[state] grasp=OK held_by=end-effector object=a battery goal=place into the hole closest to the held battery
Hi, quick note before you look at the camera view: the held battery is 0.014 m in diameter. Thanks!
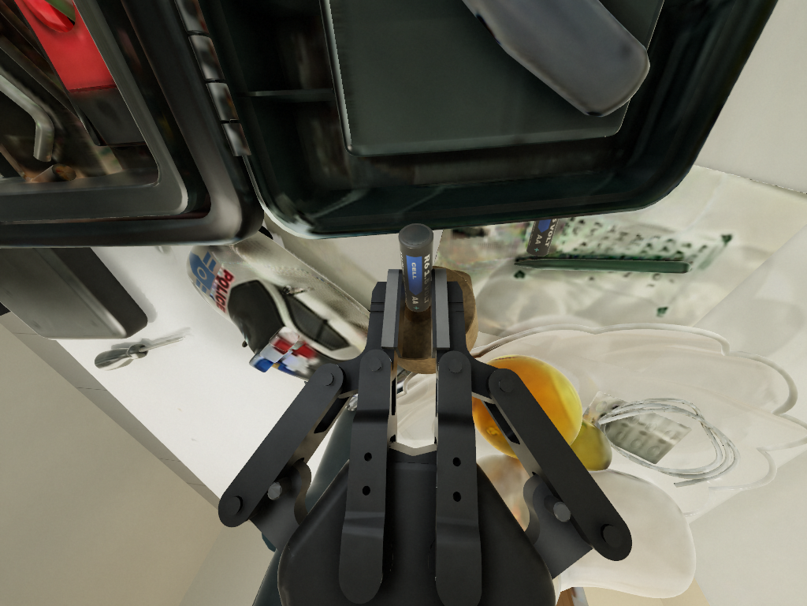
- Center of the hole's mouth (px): (419, 307)
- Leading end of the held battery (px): (418, 302)
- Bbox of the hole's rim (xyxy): [403, 293, 436, 322]
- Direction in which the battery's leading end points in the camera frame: [0.07, 0.54, 0.84]
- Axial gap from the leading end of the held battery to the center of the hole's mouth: 8.7 mm
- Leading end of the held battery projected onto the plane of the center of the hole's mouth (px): (422, 310)

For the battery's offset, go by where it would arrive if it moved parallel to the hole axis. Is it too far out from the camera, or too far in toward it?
Too far in toward the camera, 2.7 mm.

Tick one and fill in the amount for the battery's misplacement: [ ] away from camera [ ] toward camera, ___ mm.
Toward camera, 2.7 mm

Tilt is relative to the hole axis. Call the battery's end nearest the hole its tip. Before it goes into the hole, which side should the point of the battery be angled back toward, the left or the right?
It should be angled back toward the right.

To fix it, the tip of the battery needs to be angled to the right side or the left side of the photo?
It needs to be angled to the right side.

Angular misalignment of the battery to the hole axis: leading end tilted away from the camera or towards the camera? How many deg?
5 degrees away

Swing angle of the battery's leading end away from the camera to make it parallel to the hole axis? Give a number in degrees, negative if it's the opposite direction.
-5
